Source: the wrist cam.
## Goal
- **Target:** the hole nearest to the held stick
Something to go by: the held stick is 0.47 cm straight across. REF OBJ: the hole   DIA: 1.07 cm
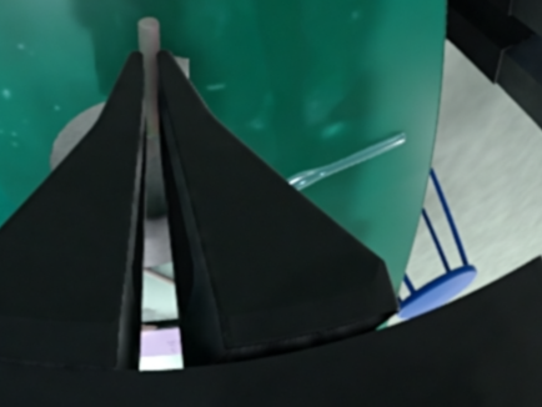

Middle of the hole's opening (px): (138, 149)
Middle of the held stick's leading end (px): (152, 130)
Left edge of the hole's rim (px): (118, 150)
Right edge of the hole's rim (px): (157, 147)
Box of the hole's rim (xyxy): [119, 136, 157, 163]
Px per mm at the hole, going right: 3.6
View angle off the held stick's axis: 41°
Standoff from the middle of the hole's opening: 5 mm
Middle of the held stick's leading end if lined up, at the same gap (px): (137, 137)
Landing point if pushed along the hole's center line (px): (153, 142)
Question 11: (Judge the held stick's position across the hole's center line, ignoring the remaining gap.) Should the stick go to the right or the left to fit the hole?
It should go to the left.
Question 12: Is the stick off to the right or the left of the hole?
It's off to the right.
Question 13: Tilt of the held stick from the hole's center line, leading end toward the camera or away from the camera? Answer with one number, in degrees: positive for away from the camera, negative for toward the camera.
+5
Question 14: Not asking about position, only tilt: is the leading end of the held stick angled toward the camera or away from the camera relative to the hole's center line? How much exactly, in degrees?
Away, 5°
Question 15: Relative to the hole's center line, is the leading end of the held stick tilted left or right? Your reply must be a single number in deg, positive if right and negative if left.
-1
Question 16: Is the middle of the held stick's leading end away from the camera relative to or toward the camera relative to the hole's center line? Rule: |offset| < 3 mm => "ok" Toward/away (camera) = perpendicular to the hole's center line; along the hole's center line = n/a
ok
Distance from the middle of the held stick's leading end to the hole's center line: 5 mm
